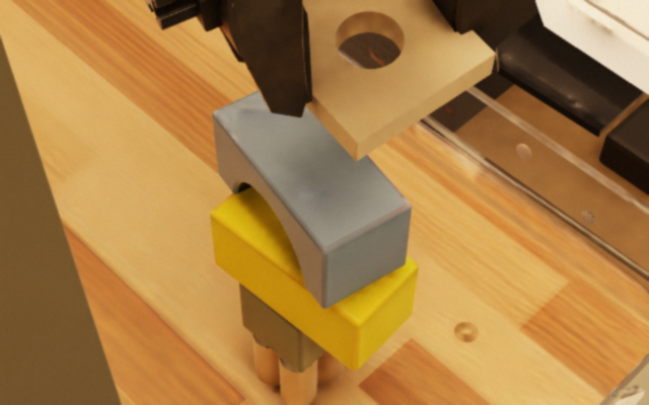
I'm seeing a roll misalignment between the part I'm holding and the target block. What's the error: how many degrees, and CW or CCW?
4° CCW
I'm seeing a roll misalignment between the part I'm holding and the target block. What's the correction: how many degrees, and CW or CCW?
4° CW
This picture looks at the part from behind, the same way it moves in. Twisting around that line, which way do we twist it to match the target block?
Clockwise.
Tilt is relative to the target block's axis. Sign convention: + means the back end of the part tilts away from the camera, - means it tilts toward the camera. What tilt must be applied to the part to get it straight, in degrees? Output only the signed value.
+11
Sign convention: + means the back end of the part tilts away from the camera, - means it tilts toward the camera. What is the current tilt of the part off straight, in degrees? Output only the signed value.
-11
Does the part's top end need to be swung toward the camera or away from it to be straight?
The top end needs to be swung away from the camera.
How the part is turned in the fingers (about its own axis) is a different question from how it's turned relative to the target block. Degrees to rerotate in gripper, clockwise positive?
+10°
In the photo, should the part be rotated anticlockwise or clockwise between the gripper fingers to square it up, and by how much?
It should be rotated 10° clockwise between the fingers.
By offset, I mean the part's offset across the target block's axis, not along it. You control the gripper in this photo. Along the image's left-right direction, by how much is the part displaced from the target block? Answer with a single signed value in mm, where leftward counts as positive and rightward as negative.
-15.6 mm
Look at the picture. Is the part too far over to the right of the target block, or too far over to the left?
right
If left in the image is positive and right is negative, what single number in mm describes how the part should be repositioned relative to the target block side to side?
+15.6 mm
